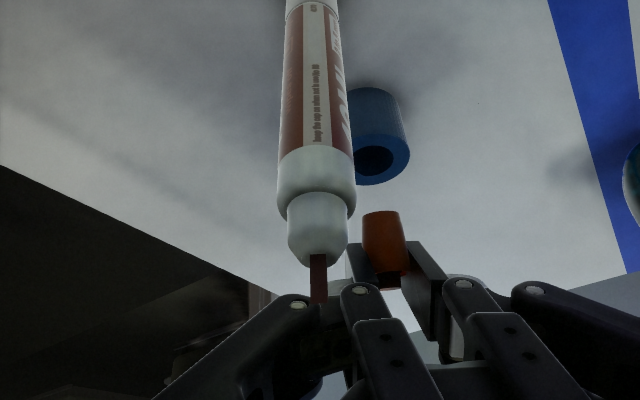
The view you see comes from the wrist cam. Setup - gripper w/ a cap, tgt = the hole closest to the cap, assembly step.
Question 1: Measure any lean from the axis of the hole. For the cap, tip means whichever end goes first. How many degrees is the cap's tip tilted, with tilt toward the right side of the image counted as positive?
3°
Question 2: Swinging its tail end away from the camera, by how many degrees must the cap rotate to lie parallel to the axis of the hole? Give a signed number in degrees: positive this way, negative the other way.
-18
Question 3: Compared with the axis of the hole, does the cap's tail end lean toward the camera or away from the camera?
Away
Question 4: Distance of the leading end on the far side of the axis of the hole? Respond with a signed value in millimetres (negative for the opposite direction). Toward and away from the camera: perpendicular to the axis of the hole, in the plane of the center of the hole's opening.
5
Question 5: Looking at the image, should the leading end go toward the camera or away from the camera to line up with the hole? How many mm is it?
Toward, 5 mm
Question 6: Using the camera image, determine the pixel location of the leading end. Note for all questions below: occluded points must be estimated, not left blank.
[380, 216]
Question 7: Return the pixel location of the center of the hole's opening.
[370, 161]
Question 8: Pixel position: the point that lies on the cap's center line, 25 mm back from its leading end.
[388, 280]
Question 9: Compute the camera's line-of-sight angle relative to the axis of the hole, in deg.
49°
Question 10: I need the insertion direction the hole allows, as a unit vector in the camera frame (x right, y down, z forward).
[-0.06, -0.80, 0.59]
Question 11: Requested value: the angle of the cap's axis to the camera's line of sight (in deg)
74°
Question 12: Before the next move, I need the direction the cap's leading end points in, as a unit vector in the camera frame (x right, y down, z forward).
[-0.07, -0.94, 0.32]
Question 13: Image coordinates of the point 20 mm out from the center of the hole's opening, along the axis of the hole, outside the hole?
[377, 200]
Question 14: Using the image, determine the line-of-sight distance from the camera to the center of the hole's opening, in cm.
17.8 cm
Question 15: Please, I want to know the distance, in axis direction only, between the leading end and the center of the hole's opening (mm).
24 mm
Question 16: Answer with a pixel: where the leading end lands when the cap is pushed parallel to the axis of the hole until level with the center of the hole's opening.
[372, 168]
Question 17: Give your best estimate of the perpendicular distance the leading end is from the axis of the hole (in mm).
5 mm
